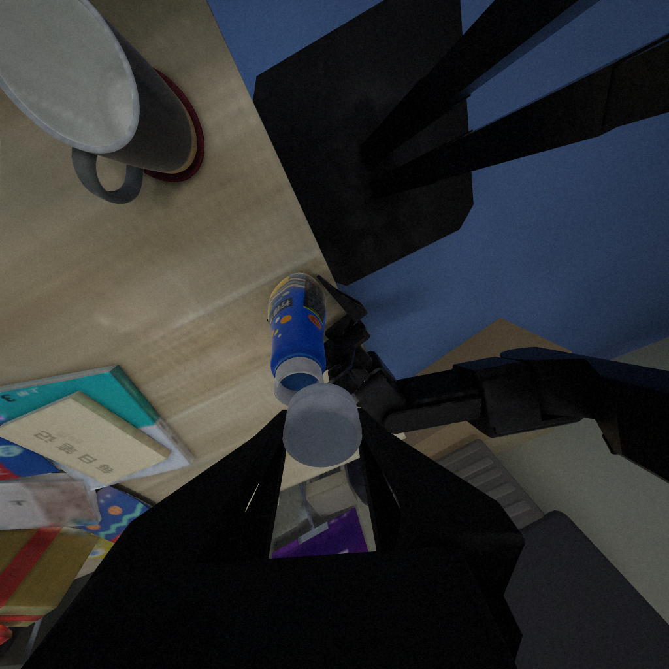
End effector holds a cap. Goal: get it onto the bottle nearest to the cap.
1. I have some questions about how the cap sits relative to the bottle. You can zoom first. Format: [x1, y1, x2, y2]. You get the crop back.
[250, 330, 400, 480]
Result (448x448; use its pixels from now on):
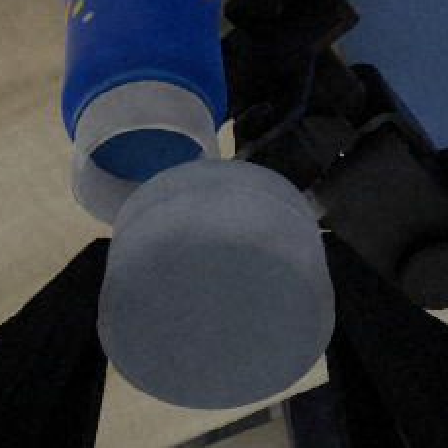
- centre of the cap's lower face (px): (216, 245)
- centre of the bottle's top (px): (147, 179)
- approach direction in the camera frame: [-0.16, -0.48, 0.86]
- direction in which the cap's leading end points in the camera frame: [-0.06, -0.33, 0.94]
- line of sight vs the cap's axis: 40°
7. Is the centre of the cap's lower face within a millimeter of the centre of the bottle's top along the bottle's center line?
no
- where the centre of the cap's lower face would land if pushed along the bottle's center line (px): (204, 162)
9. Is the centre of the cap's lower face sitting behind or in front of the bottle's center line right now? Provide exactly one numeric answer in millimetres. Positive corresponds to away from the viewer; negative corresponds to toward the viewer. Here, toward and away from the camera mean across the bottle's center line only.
-3.2
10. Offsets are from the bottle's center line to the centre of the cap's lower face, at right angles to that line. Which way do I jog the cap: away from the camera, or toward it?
away
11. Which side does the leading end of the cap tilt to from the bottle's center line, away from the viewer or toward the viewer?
away
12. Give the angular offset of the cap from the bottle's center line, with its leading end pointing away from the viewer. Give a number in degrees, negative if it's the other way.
10
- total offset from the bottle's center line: 13.8 mm
